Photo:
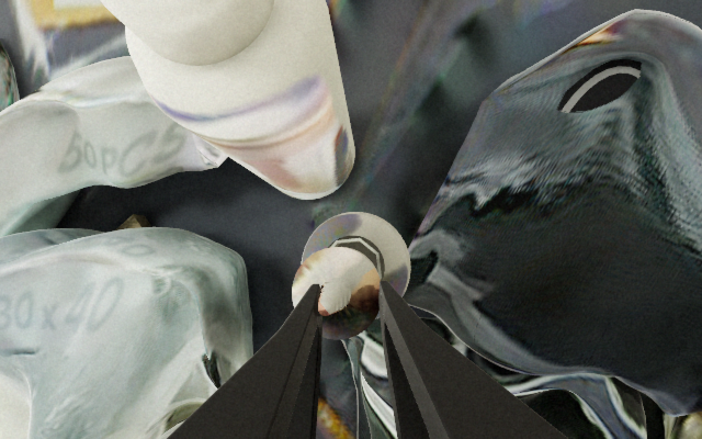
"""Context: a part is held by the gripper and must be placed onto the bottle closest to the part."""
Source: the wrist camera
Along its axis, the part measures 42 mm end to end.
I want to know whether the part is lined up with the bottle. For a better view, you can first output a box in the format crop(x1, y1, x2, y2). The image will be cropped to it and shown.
crop(270, 180, 440, 350)
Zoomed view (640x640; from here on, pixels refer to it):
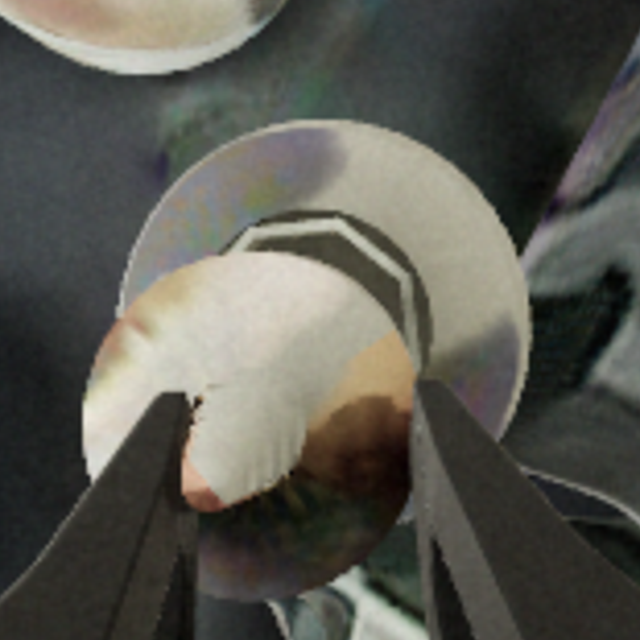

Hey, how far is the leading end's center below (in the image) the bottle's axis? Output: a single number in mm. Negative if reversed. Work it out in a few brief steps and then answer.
Leading end at (264,406), bottle at (305,333)
Gap along the axis ≈ 12.3 mm
Pushed straight on, it lands at (275,394)
Its miss has a component of 61.3 px toward the bottom of the picture
Scale that way ≈ 7.7 px/mm
Offset = 61.3 / 7.7 = 8.0 mm
Final answer: 8.0

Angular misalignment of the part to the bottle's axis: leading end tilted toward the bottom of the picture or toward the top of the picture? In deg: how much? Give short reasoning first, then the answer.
Leading end at (264,406)
30 mm back along its center line: (228,456)
If it were straight, that would be at (225,446)
The difference has a component of 9.8 px toward the bottom of the picture
At about 11.13 px/mm, that's 9.8 / 11.13 = 0.9 mm
Its tail end leans asin(0.9 / 30) = 2° that way, so its leading end points toward the top of the picture
Final answer: 2° up
